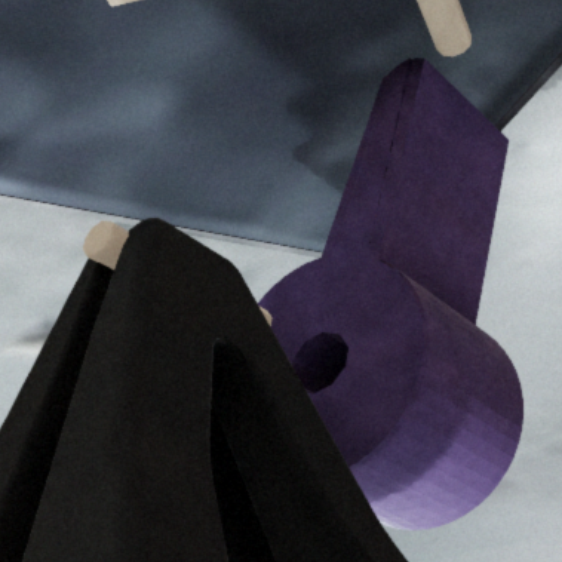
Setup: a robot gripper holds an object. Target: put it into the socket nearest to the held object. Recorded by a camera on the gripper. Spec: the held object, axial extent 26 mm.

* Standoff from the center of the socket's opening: 16.8 mm
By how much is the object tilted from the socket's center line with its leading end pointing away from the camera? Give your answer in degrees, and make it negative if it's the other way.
-1
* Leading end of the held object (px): (257, 326)
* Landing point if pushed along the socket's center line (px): (339, 373)
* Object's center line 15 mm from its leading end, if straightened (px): (173, 278)
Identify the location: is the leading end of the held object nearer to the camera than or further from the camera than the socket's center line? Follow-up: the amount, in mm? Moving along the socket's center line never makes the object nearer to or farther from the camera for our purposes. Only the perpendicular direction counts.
3.9 mm nearer
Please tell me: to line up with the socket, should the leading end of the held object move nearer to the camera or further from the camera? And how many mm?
3.9 mm further
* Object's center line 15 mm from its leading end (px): (171, 278)
